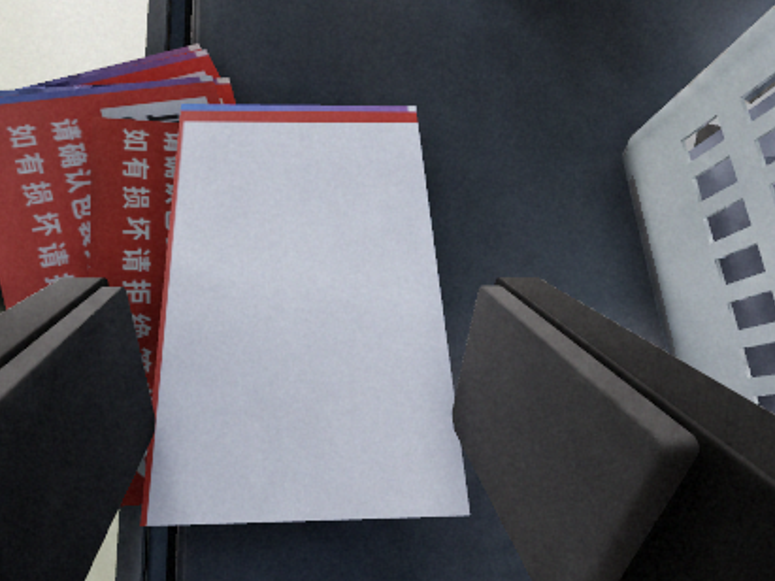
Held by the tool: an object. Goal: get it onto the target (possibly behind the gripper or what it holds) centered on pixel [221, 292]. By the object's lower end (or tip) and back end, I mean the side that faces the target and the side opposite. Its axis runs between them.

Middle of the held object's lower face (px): (303, 277)
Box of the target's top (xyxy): [82, 114, 359, 513]
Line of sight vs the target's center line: 20°
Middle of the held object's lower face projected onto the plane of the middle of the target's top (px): (294, 297)
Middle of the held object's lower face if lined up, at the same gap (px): (219, 271)

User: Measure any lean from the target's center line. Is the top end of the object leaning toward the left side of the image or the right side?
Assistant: Left side

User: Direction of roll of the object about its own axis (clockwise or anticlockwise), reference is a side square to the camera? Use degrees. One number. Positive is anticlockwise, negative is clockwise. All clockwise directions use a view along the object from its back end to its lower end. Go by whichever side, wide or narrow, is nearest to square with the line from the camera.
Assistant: 1

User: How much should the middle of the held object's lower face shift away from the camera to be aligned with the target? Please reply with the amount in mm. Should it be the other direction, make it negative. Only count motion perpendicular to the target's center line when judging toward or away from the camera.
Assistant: -2.4

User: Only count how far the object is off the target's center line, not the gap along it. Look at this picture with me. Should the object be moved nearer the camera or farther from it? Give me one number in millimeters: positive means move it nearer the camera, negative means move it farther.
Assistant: +2.4 mm

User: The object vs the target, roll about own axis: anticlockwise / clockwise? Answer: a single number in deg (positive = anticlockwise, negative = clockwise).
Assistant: -4

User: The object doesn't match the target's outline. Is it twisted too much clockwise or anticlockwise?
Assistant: clockwise

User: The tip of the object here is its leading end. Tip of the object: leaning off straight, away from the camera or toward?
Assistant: Toward

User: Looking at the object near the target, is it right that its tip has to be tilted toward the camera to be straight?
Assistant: No
